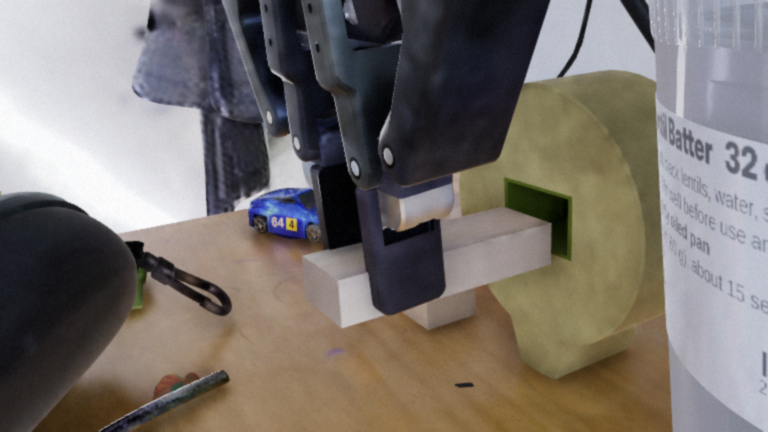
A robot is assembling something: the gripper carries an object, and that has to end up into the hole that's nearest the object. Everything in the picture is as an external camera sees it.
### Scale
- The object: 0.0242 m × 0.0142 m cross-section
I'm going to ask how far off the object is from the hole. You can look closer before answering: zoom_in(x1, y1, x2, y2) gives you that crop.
zoom_in(300, 40, 610, 350)
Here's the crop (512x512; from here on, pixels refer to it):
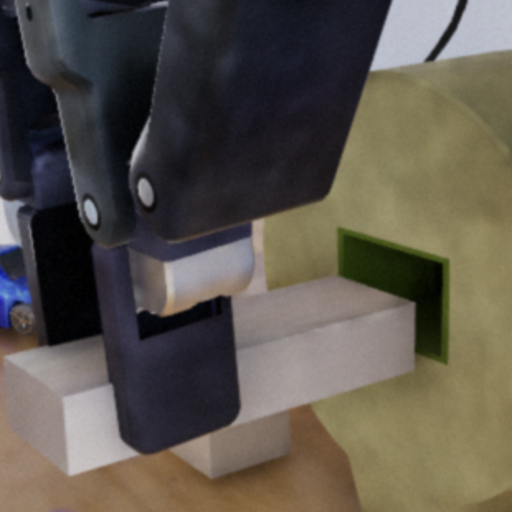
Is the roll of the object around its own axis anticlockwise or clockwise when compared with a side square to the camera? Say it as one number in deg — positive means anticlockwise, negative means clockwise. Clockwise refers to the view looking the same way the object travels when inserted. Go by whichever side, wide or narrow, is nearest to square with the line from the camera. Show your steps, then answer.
Across its leading end, its midline runs from (373,354) to (374,287)
Square to the camera, that would run from (383,355) to (364,287)
So it's rolled about 25° clockwise
Final answer: -25
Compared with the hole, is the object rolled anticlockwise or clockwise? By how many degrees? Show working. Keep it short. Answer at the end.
Across its leading end, its midline runs from (373,354) to (374,287)
Matched to the hole, that would run from (373,354) to (374,287)
So it's rolled about 0°
Final answer: 0°
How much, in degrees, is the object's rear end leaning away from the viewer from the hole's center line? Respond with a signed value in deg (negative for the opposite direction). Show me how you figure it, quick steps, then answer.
If it were straight, the object would be seen about 52° from end-on
It's seen about 52° from end-on
Its rear end leans 52 - 52 = 0°
Final answer: 0
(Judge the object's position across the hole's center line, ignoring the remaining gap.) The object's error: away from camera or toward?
Away from the camera.
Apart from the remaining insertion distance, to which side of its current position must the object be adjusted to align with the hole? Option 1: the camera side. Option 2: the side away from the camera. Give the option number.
1
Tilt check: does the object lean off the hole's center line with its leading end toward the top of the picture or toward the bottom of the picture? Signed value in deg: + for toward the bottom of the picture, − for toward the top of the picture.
1
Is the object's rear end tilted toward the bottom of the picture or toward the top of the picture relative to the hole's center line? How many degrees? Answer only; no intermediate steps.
1° up
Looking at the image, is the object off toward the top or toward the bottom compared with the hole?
It's off toward the bottom of the image.
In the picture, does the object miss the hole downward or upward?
It misses downward in the picture.
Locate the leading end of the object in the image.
(373,321)
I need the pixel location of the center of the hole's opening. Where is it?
(390,292)
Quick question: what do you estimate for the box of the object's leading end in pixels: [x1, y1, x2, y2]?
[335, 274, 416, 371]
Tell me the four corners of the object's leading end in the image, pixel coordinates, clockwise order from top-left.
(335,274), (416,302), (415,371), (335,338)
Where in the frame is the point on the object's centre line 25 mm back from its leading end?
(273,348)
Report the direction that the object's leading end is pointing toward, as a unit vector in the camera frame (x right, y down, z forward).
[0.86, -0.20, 0.46]
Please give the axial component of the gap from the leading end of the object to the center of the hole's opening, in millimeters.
3.0
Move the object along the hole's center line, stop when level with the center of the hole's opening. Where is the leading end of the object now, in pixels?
(385,317)
